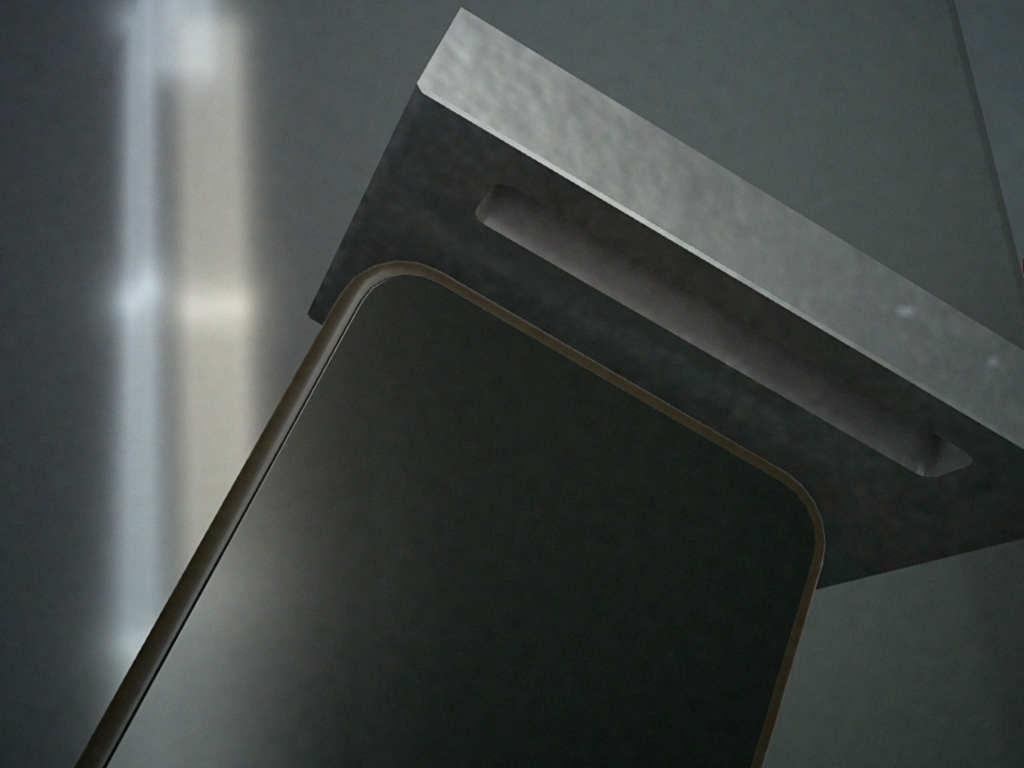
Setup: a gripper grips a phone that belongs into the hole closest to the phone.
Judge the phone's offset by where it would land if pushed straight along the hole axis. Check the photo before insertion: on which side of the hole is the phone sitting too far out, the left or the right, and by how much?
The left, 13.4 mm

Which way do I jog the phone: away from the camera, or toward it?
toward

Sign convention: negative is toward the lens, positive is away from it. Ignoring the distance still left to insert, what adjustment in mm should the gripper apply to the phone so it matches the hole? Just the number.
-5.4
